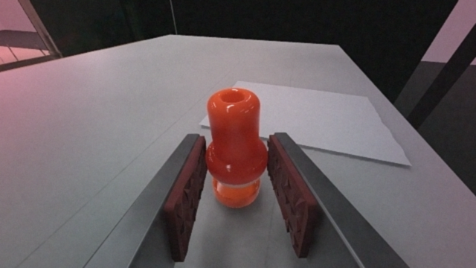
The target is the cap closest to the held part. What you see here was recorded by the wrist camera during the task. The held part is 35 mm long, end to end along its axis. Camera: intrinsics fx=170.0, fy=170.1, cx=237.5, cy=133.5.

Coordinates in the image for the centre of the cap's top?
[236, 178]
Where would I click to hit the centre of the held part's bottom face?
[237, 168]
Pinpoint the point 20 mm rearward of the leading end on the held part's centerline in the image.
[235, 133]
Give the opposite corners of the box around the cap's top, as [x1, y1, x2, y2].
[212, 161, 260, 200]
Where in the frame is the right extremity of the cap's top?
[260, 179]
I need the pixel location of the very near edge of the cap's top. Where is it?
[235, 200]
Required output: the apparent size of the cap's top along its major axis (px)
48 px
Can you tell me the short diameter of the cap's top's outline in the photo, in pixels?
39 px
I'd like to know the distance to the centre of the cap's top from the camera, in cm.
9.3 cm
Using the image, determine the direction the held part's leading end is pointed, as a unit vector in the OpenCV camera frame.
[0.04, 0.78, 0.63]
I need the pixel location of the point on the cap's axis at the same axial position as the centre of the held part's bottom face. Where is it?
[236, 158]
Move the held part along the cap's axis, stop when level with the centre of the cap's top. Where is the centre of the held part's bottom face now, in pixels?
[237, 187]
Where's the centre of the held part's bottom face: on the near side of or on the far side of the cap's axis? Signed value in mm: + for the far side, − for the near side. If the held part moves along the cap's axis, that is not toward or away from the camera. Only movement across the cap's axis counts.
-5.7
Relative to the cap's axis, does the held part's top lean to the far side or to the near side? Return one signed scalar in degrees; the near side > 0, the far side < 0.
2
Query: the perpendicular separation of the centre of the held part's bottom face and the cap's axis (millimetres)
5.7 mm
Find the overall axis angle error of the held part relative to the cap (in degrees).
3°
